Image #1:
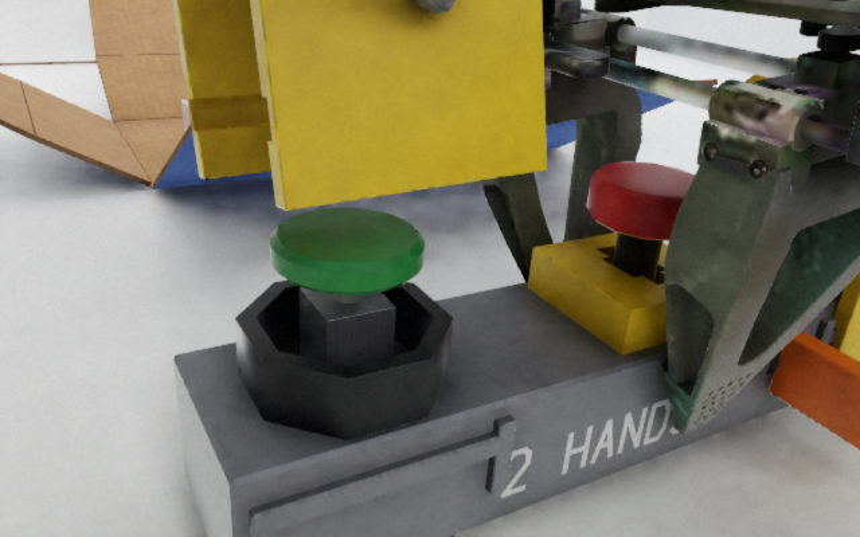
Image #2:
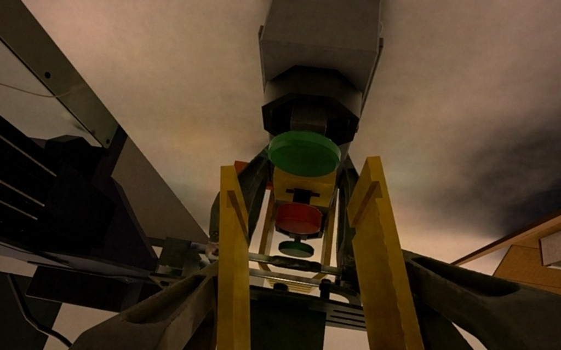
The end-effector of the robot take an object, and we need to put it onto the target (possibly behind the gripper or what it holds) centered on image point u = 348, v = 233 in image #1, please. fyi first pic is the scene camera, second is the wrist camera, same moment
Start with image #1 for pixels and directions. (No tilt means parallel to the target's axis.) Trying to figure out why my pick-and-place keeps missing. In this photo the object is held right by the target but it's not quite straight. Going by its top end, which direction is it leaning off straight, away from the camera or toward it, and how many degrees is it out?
Away from the camera, 11°

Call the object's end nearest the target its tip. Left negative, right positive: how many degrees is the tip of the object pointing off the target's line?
7°

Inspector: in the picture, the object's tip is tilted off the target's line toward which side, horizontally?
Right

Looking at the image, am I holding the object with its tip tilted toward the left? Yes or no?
No

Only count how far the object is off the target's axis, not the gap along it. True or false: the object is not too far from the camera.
False

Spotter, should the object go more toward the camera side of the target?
Yes

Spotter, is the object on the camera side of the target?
No

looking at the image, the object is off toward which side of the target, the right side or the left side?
the right side
